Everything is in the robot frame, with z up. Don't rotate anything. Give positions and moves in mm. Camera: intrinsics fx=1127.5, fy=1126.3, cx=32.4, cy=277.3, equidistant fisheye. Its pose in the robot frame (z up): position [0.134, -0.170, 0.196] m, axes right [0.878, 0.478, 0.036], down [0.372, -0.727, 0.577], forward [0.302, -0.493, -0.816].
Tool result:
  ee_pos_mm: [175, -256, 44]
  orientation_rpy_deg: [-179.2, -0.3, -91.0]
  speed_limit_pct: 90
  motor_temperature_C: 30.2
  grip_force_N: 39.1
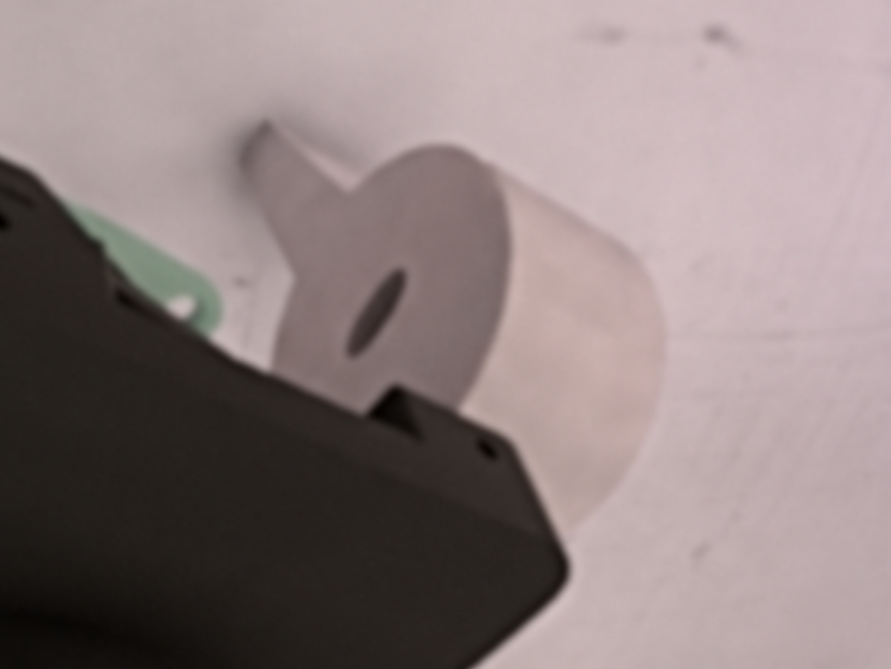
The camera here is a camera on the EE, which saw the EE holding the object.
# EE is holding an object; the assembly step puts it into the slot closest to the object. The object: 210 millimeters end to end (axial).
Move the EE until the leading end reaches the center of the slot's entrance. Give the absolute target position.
[204, -244, 37]
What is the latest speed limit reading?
90%
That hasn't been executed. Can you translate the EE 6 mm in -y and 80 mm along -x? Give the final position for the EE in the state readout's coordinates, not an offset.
[95, -262, 44]
